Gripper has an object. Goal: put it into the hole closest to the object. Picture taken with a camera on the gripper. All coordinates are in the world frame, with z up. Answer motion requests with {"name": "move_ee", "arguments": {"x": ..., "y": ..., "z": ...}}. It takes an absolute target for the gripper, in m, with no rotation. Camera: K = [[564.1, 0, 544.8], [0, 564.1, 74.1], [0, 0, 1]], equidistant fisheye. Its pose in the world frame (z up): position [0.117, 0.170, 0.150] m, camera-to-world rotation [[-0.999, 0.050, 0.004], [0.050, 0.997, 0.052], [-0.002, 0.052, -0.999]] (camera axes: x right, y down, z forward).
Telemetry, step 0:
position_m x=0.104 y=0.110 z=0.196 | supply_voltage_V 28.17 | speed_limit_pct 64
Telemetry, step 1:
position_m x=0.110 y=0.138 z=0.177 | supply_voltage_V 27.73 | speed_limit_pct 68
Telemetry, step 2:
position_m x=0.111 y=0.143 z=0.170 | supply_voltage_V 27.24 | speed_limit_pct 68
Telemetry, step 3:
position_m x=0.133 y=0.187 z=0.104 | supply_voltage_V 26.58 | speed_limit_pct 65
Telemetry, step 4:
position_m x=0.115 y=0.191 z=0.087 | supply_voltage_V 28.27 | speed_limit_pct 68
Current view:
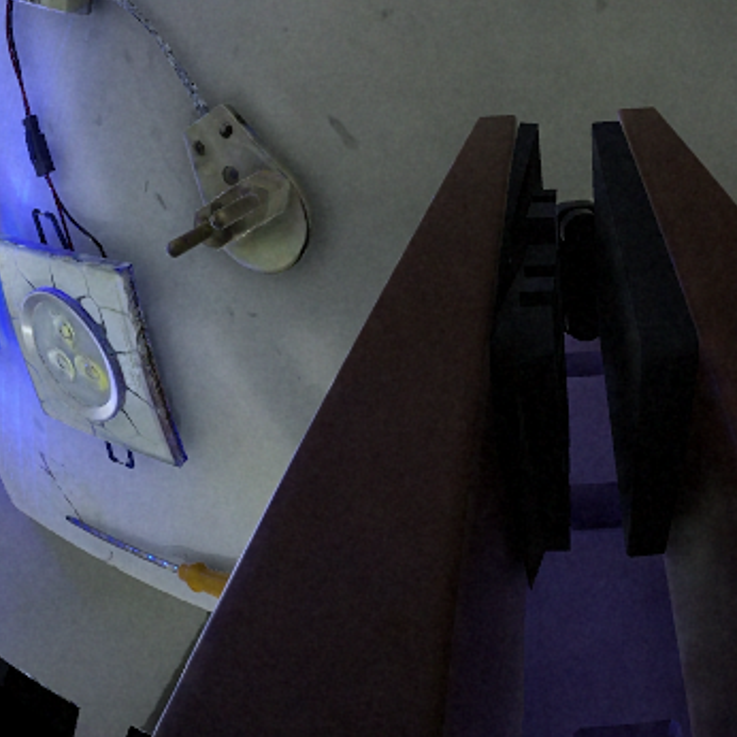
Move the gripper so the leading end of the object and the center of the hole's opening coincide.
{"name": "move_ee", "arguments": {"x": 0.113, "y": 0.225, "z": 0.085}}
